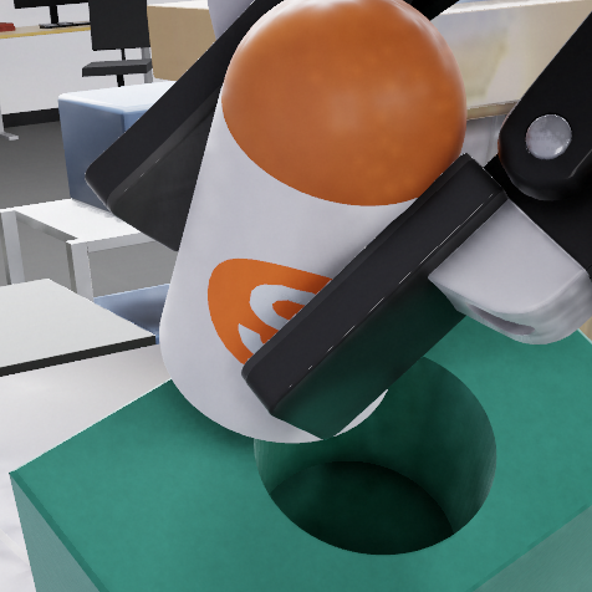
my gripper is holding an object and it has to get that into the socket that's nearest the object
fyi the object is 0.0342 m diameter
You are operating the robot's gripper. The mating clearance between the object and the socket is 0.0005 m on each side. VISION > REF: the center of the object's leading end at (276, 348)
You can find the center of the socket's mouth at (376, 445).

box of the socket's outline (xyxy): [254, 345, 496, 554]
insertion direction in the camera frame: [-0.09, 0.51, 0.86]
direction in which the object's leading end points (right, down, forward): [-0.22, 0.56, 0.80]
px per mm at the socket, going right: 6.9
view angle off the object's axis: 40 deg
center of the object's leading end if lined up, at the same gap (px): (379, 427)
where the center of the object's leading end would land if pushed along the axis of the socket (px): (275, 367)
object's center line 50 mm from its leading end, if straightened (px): (298, 100)
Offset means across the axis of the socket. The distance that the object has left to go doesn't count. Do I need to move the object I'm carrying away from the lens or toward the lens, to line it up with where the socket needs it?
I need to move it toward the lens.
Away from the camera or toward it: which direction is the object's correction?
Toward the camera.
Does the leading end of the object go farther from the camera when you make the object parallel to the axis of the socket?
yes
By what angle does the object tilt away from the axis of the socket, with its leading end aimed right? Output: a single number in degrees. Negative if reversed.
-7
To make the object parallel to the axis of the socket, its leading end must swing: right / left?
right
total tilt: 8 deg
